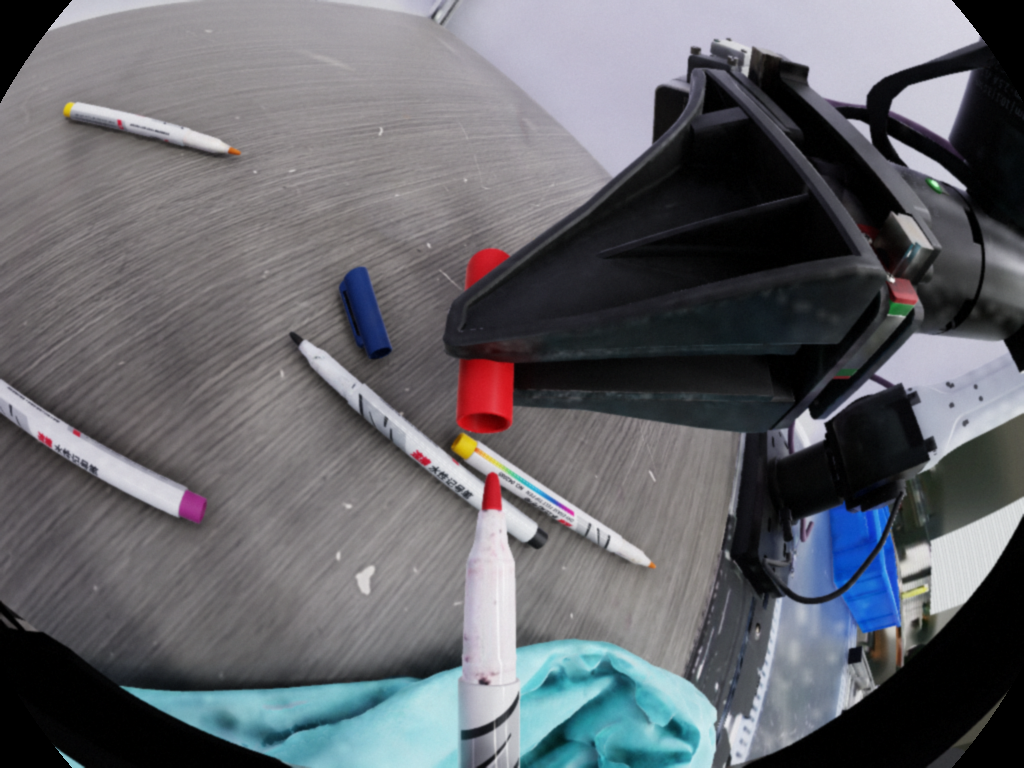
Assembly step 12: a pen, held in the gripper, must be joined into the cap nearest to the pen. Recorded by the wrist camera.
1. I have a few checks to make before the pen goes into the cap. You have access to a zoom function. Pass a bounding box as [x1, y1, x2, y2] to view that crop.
[360, 350, 660, 650]
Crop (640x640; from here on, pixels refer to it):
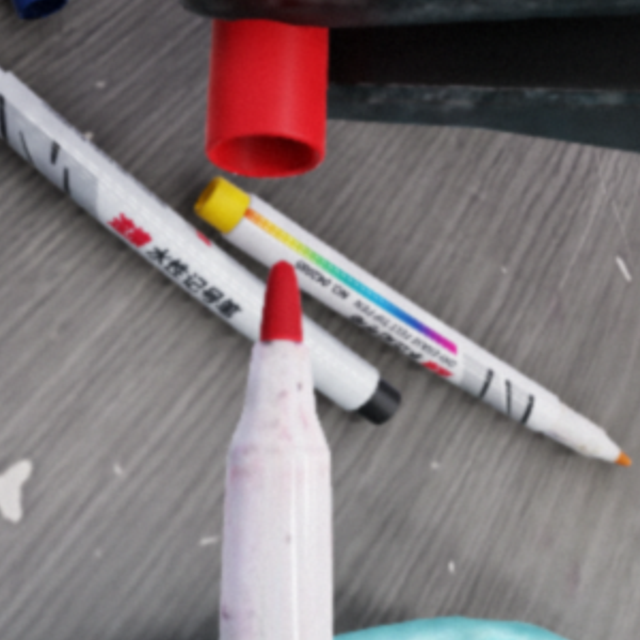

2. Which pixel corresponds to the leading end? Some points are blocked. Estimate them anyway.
(283,261)

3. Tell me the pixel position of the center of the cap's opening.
(264,157)

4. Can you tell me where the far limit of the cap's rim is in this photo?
(264,176)

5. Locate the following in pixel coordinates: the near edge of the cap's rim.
(264,136)

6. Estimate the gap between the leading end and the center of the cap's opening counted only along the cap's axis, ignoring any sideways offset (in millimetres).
10.2

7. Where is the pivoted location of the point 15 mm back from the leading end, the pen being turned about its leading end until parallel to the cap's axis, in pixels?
(278,442)

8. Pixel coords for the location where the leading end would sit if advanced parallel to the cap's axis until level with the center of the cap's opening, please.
(286,148)

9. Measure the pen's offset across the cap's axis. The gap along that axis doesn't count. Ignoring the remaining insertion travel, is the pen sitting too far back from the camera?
No.
